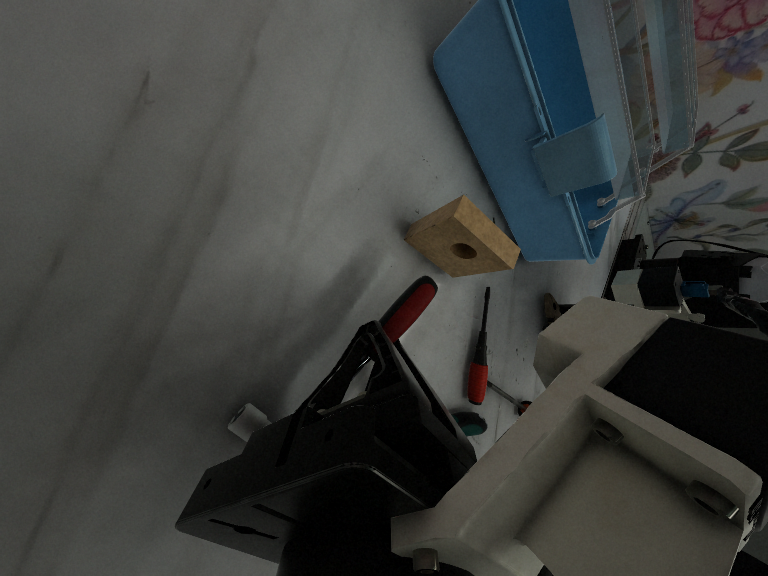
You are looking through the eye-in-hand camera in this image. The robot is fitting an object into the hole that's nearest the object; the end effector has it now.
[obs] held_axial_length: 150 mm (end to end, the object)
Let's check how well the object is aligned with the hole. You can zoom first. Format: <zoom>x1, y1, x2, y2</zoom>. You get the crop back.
<zoom>350, 180, 520, 350</zoom>
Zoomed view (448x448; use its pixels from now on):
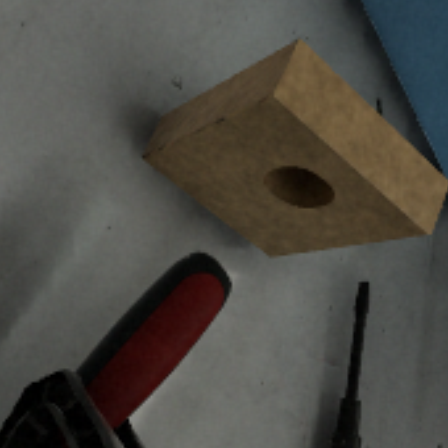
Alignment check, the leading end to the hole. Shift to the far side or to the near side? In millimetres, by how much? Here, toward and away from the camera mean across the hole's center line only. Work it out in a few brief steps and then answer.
Leading end at [215, 265], hole at [298, 188]
Gap along the axis ≈ 33.6 mm
Pushed straight in, it lands at [261, 164]
Its miss has a component of 8.6 px to the near side
Scale that way ≈ 1.88 px/mm
Offset = 8.6 / 1.88 = 4.6 mm
Answer: Far side, 4.6 mm
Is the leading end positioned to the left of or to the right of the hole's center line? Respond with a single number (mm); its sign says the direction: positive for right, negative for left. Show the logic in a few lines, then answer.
Leading end at [215, 265], hole at [298, 188]
Gap along the axis ≈ 33.6 mm
Pushed straight in, it lands at [261, 164]
Its miss has a component of 42.9 px left
Scale that way ≈ 3.58 px/mm
Offset = 42.9 / 3.58 = 12.0 mm
Answer: -12.0
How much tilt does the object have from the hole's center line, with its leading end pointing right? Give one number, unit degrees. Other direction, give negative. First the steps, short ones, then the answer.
Leading end at [215, 265]
50 mm back along its center line: [90, 401]
If it were straight, that would be at [138, 435]
The difference has a component of 57.1 px left
At about 4.02 px/mm, that's 57.1 / 4.02 = 14.2 mm
Its back end leans asin(14.2 / 50) = 16° that way, so its leading end points right
Answer: 16
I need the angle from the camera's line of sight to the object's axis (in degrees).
67 degrees
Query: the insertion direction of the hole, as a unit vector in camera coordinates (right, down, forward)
[0.44, -0.86, 0.27]
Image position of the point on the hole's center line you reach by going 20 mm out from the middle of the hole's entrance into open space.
[272, 246]
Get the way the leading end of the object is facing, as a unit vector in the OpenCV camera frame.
[0.68, -0.69, 0.24]
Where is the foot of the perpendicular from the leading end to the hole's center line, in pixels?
[254, 288]
